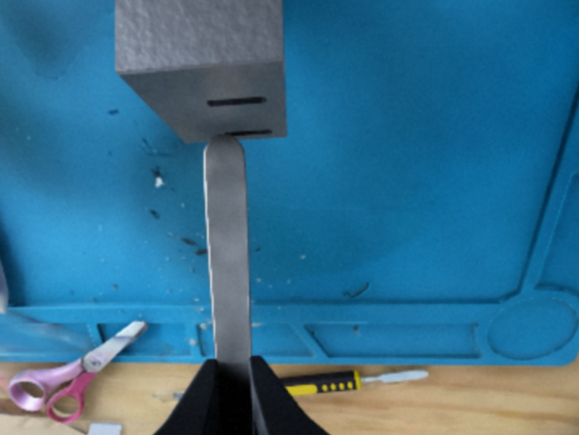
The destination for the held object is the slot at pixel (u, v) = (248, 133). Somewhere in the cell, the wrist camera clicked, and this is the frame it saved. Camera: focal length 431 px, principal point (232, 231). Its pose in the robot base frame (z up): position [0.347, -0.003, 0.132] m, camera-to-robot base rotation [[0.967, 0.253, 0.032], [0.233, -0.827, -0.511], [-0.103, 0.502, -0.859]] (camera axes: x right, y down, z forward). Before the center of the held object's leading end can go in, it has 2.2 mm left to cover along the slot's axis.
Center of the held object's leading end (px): (223, 134)
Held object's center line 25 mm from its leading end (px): (227, 228)
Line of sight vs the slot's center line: 74°
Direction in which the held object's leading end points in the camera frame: [-0.05, -0.99, 0.12]
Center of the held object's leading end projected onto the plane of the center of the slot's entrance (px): (222, 126)
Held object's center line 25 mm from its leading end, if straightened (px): (225, 229)
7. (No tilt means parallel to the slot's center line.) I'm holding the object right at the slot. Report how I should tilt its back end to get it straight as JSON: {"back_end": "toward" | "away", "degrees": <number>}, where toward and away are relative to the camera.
{"back_end": "away", "degrees": 4}
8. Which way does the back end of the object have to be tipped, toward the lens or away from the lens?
Away from the lens
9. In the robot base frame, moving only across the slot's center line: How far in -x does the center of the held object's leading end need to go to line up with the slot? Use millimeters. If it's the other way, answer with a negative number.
-7.0
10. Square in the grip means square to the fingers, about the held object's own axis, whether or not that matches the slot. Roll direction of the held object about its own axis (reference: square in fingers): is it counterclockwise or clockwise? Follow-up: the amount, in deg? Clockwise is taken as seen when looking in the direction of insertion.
0°
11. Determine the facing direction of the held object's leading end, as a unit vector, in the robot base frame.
[-0.29, 0.75, -0.59]
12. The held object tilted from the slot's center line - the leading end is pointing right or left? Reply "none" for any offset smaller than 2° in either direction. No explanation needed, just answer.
none
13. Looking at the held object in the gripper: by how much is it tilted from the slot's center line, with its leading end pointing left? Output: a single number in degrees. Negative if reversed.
+1
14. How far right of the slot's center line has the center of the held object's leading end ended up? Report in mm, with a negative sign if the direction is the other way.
-6.8
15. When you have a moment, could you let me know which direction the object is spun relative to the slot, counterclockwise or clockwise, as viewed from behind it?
Clockwise
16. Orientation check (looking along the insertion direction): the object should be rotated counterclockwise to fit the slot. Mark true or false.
True
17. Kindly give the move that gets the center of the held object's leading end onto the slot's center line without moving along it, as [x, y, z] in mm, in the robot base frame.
[7.0, -2.0, -6.5]
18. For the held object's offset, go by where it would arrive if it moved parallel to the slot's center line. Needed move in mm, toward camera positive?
-6.9 mm
